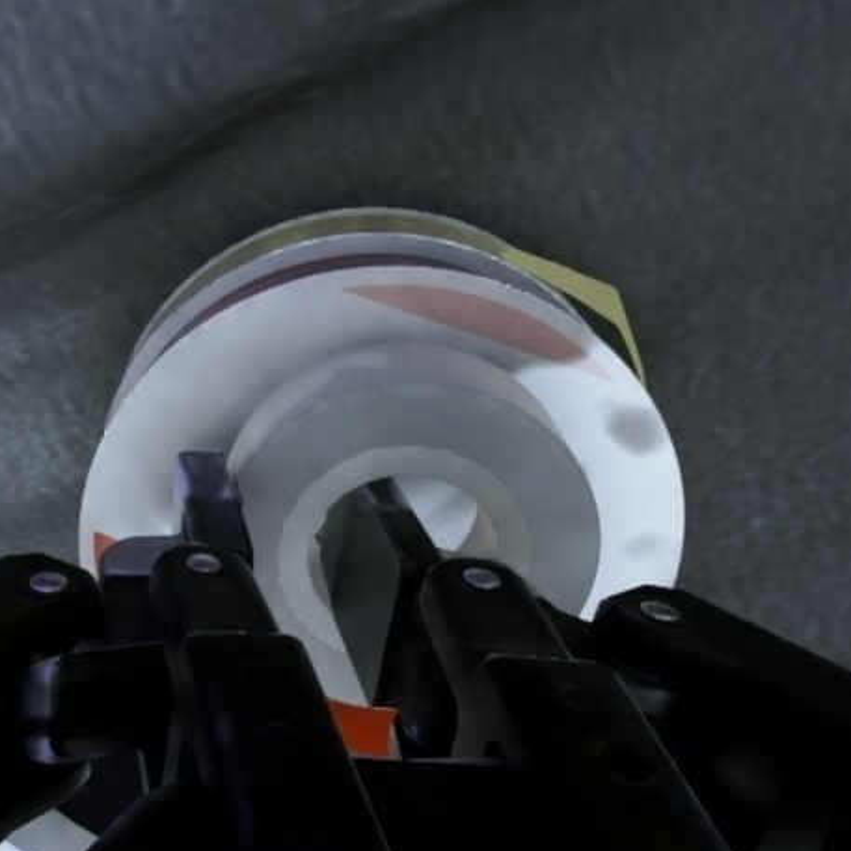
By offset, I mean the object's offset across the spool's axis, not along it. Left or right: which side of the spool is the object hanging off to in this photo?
right
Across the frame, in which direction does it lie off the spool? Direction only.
right
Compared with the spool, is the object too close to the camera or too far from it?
Too close
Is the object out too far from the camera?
No
